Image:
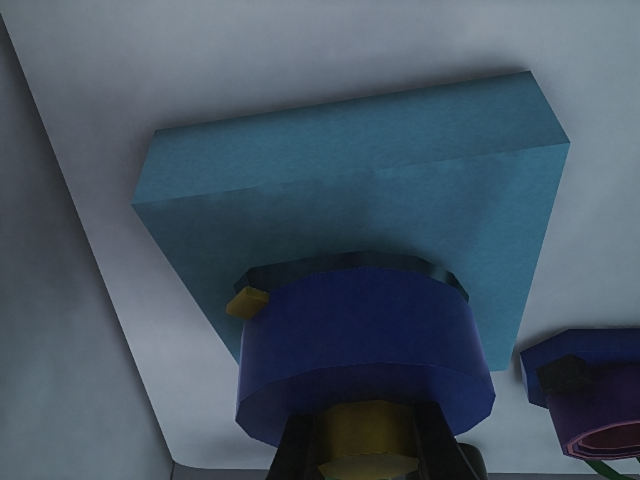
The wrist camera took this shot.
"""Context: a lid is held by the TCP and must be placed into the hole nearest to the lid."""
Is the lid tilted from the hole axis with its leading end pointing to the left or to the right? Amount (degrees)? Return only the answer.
left, 0.8°
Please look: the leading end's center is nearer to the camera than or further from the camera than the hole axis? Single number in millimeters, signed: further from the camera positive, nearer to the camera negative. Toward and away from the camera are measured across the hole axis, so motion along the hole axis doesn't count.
-5
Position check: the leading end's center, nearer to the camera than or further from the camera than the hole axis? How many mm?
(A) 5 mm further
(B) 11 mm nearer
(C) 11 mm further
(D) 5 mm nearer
D
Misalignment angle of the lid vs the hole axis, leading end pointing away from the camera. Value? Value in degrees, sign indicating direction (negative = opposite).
-1.3
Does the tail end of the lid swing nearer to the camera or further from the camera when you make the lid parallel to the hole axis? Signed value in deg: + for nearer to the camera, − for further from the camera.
1.3
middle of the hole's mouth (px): (357, 319)
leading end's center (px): (356, 333)
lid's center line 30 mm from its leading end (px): (365, 431)
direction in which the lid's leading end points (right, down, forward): [-0.03, -0.77, 0.63]
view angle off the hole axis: 59.1°
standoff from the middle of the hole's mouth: 8 mm
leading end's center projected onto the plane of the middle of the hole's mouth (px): (354, 311)
